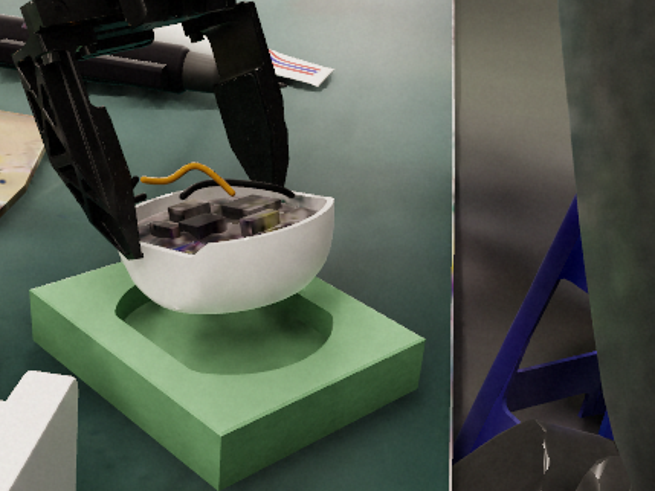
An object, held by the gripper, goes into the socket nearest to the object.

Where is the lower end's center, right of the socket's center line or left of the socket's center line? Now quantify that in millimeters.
2.5 mm right

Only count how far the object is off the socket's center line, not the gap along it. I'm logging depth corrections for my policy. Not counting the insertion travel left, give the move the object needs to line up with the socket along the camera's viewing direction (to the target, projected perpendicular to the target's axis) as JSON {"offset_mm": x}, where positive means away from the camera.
{"offset_mm": -3.9}

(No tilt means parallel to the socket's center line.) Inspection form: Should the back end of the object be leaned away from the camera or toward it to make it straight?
The back end should be leaned 9° toward the camera.

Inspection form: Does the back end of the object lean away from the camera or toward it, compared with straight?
The back end leans 9° away from the camera.

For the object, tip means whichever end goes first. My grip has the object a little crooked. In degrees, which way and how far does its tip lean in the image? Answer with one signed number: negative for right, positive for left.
-11°

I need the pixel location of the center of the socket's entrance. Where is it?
(225, 314)

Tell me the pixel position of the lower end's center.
(233, 283)

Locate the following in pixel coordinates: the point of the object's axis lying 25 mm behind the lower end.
(223, 220)

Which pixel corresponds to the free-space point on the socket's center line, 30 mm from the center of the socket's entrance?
(228, 243)

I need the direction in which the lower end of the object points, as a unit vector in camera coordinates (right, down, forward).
[0.10, 0.91, 0.40]

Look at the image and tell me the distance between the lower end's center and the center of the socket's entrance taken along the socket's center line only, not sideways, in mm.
11.2

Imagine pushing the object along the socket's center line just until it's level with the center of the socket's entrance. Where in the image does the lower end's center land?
(232, 309)

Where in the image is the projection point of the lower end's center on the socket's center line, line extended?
(226, 288)
